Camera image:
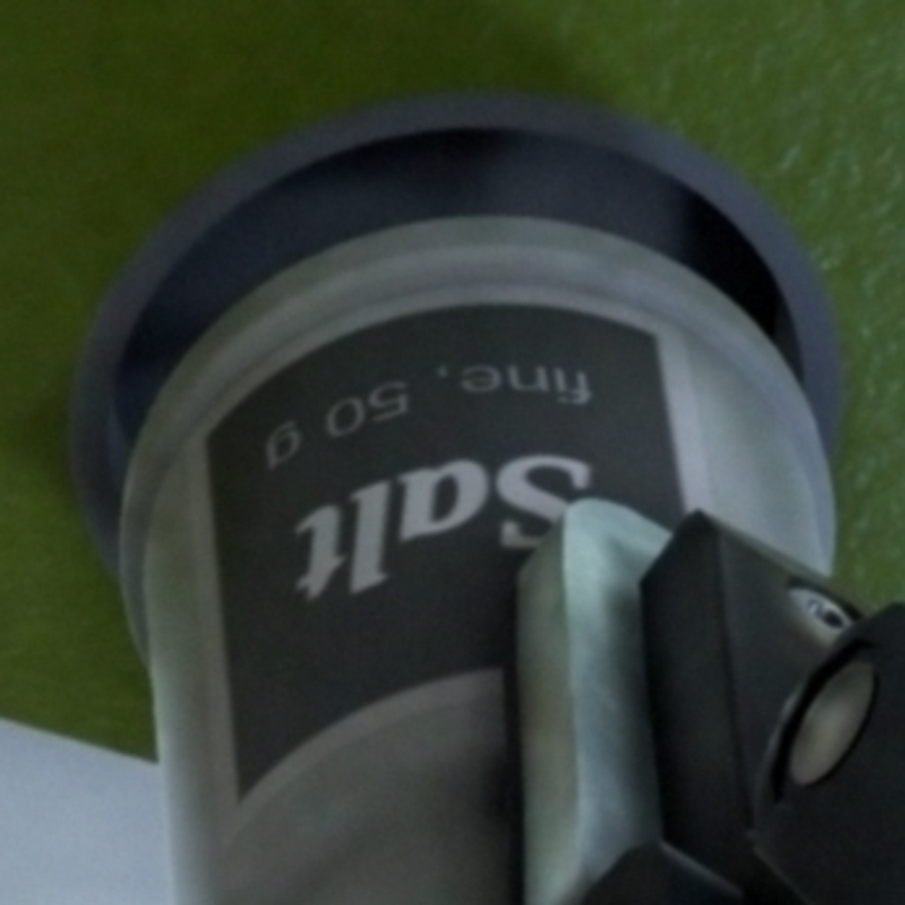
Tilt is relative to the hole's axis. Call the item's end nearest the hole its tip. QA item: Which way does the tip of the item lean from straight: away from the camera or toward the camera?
The tip leans 4° away from the camera.
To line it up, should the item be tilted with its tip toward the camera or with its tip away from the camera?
Tilt it 4° with its tip toward the camera.
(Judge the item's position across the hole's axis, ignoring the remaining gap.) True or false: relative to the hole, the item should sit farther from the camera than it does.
True
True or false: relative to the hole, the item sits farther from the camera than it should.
False
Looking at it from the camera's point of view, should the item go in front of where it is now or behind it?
behind
